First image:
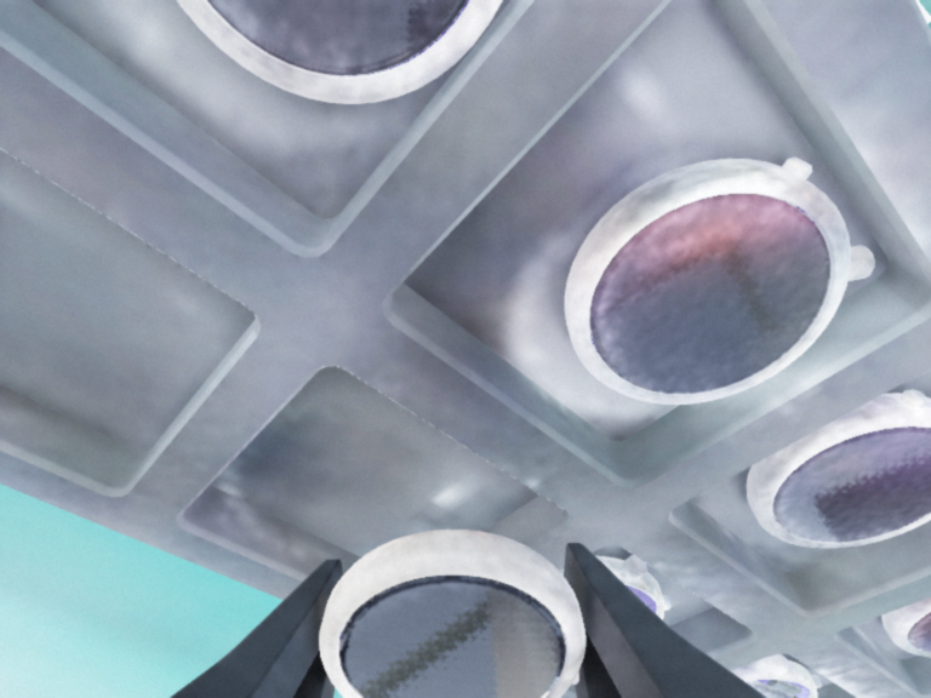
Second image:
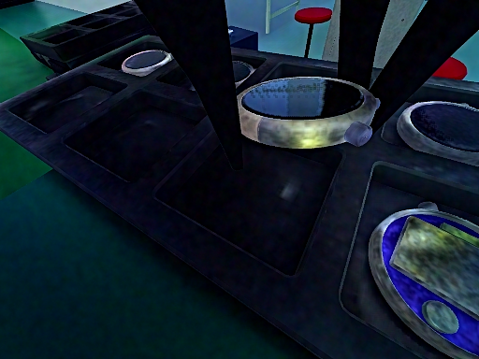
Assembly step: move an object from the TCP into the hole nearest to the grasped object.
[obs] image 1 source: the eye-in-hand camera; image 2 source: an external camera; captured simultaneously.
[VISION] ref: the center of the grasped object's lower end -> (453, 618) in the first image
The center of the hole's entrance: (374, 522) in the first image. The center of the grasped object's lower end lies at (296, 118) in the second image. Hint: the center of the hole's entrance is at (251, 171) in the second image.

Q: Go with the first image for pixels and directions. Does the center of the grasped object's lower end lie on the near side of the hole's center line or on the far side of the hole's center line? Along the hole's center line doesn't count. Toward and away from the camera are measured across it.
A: near side
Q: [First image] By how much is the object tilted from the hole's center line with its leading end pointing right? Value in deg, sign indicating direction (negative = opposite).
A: 0
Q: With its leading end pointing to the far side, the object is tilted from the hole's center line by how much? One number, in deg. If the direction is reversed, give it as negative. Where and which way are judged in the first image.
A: 12
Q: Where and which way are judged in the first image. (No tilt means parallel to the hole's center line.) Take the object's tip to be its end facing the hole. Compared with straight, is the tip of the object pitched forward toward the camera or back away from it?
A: The tip is pitched back away from the camera.
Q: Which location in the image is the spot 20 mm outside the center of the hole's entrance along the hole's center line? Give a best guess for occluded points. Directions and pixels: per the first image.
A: (358, 613)
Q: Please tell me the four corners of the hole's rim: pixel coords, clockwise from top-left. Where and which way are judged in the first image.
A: (327, 359), (580, 521), (404, 624), (171, 523)
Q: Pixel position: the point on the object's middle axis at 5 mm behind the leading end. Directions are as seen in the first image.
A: (453, 643)
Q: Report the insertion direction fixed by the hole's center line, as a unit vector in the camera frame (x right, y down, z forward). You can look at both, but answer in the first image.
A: [0.01, -0.59, 0.81]
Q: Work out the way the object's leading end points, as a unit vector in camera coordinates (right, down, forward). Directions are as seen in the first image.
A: [-0.01, -0.40, 0.91]
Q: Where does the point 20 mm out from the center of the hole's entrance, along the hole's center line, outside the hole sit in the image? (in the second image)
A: (249, 136)
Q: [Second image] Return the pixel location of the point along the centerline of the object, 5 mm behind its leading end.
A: (297, 104)
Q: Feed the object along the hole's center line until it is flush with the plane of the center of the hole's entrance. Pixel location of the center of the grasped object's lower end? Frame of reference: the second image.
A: (288, 159)
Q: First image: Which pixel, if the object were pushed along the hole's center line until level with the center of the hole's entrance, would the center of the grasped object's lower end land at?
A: (455, 515)
